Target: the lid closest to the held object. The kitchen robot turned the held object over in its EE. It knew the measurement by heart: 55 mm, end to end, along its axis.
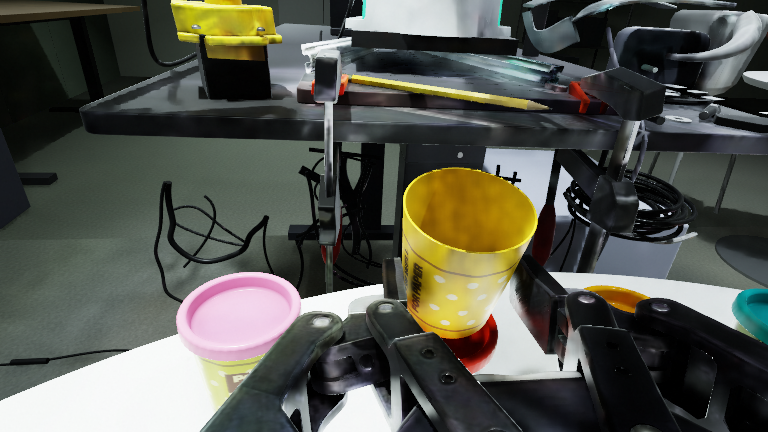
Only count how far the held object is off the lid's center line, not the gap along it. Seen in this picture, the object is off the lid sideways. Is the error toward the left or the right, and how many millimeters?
Toward the right, 2 mm
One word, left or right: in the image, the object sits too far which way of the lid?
right
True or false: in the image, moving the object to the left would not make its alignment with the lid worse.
True
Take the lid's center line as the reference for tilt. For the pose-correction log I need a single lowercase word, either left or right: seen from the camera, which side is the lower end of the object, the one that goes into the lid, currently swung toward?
left
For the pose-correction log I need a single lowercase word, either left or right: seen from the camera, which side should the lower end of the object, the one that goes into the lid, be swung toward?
right
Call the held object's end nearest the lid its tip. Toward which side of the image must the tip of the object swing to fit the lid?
Right
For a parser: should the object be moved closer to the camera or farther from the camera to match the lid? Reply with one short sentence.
It should be moved closer to the camera.
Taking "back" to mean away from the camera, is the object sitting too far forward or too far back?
too far back
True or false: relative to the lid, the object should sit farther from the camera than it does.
False
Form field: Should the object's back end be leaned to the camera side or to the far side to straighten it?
The back end should be leaned 13.3° to the far side.
